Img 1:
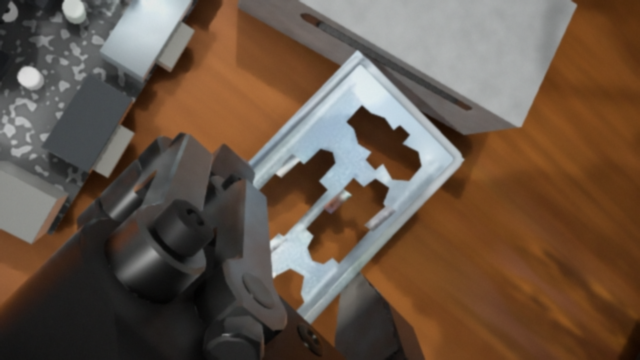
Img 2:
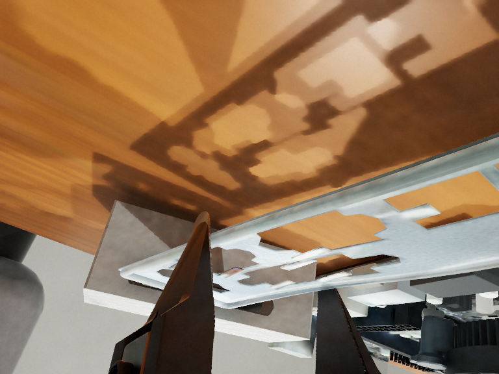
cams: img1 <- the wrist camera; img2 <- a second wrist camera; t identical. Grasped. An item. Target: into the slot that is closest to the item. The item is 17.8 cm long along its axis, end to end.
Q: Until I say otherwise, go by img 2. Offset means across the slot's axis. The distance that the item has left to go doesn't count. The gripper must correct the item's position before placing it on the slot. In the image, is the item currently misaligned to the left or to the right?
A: To the left
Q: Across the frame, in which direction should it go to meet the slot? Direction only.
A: right
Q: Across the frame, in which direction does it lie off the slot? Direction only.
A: left
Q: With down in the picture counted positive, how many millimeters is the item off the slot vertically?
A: 0.9 mm
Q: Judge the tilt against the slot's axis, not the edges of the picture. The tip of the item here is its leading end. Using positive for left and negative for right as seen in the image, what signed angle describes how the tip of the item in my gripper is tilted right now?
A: 17.9°
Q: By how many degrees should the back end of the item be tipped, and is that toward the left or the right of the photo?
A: 17.9°, toward the left.
